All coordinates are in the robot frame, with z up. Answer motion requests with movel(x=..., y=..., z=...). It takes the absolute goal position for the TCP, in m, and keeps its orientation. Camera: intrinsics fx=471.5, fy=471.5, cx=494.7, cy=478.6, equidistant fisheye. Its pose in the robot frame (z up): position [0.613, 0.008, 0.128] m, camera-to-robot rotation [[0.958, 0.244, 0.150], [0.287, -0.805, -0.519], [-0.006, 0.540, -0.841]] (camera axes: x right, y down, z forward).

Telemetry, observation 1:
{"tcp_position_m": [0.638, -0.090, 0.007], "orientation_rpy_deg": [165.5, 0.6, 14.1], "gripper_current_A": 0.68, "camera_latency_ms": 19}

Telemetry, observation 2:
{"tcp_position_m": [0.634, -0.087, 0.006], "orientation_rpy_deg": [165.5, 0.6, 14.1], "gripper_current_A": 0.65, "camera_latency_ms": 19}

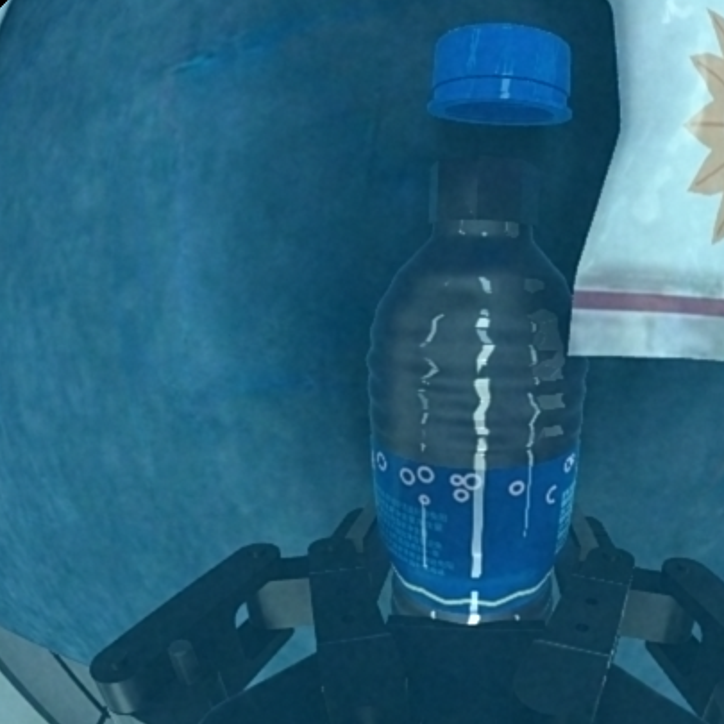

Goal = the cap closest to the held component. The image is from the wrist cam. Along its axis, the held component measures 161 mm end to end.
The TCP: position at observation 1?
[0.638, -0.090, 0.007]
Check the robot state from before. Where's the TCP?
[0.634, -0.087, 0.006]
